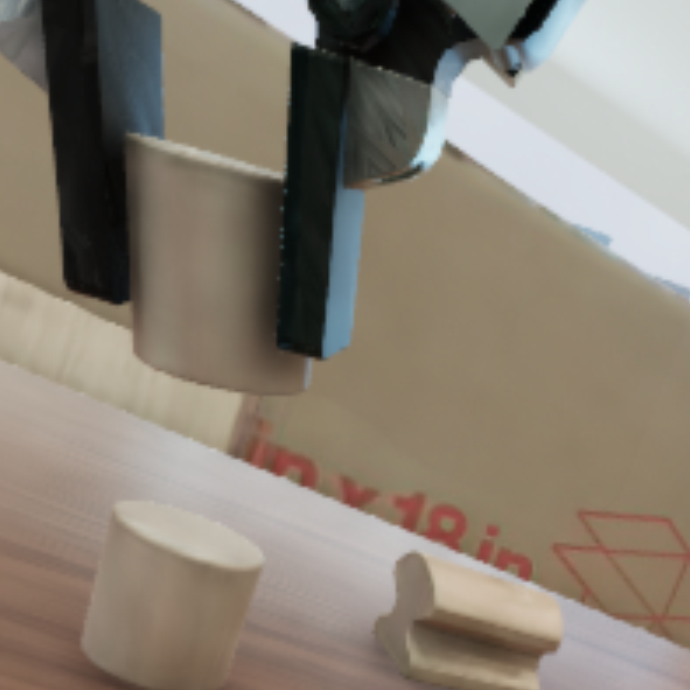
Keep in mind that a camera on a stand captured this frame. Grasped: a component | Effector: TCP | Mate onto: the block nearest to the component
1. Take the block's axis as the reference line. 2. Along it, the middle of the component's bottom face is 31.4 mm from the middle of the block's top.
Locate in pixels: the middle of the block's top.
[192, 532]
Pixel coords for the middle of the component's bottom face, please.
[224, 370]
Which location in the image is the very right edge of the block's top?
[265, 558]
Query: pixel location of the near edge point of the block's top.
[186, 555]
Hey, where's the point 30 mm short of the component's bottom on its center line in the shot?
[227, 160]
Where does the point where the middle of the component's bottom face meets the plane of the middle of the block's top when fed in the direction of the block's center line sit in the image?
[181, 536]
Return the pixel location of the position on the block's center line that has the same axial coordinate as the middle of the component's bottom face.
[235, 371]
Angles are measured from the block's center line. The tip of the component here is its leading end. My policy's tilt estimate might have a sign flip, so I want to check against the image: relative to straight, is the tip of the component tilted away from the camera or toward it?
The tip is tilted away from the camera.
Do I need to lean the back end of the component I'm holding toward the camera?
No.
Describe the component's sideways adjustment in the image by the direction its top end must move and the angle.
Right, 13°
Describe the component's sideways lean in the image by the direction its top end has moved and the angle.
Left, 13°
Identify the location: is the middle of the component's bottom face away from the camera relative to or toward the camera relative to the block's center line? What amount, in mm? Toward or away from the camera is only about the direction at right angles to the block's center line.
Unclear from this view: probably between 8.0 mm toward and 2.0 mm away. I'd look again from closer, or from another side.
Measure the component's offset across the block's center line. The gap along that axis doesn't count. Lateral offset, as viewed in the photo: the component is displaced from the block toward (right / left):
Left
